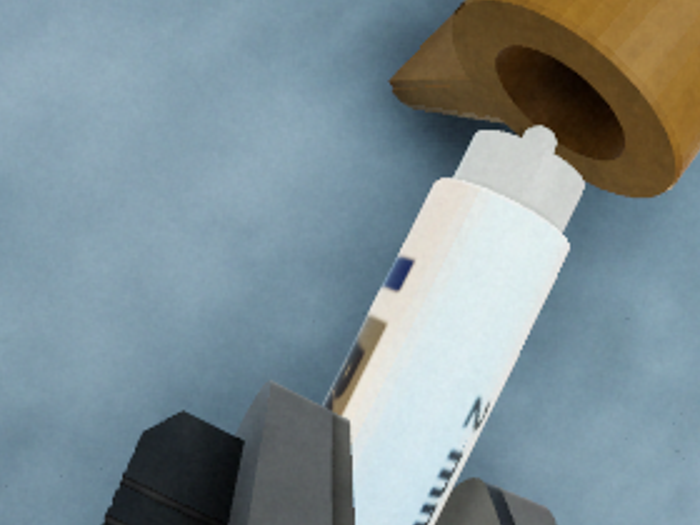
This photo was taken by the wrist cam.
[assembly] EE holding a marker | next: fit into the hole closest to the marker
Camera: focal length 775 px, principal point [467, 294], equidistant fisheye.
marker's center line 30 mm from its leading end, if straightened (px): [330, 389]
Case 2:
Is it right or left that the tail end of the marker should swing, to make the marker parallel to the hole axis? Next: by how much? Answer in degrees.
left, 13°
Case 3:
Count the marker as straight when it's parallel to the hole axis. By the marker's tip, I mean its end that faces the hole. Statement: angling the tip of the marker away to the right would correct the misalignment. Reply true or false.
true
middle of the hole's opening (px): [558, 105]
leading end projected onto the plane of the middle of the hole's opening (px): [562, 108]
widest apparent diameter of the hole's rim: 159 px
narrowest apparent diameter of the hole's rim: 67 px
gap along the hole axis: 2.6 mm
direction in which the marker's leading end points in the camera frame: [0.44, -0.89, 0.10]
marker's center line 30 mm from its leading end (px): [395, 429]
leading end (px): [546, 128]
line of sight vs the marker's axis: 71°
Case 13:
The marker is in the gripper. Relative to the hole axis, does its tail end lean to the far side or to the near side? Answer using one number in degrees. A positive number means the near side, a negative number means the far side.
-3
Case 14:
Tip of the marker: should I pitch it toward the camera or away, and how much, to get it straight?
Away, 3°
